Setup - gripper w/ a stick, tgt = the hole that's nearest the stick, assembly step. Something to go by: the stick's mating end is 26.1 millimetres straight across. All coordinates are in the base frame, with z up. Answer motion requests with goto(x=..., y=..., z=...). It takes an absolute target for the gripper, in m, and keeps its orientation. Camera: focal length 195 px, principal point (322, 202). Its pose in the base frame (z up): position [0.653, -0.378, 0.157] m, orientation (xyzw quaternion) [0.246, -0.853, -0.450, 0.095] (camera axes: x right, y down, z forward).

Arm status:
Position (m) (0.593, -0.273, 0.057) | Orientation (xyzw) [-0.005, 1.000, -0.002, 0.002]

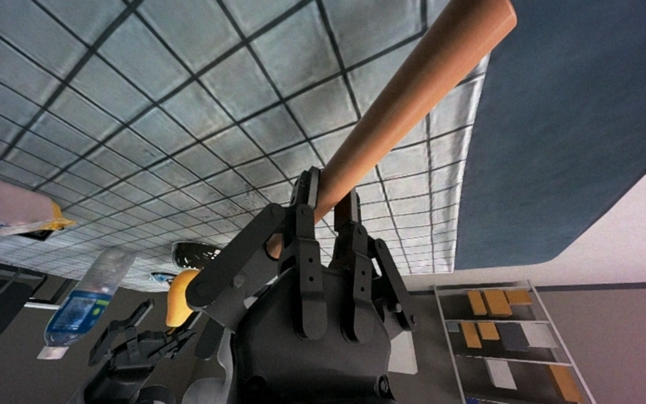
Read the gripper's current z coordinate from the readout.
0.057 m
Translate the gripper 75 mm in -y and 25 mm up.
goto(x=0.593, y=-0.348, z=0.082)
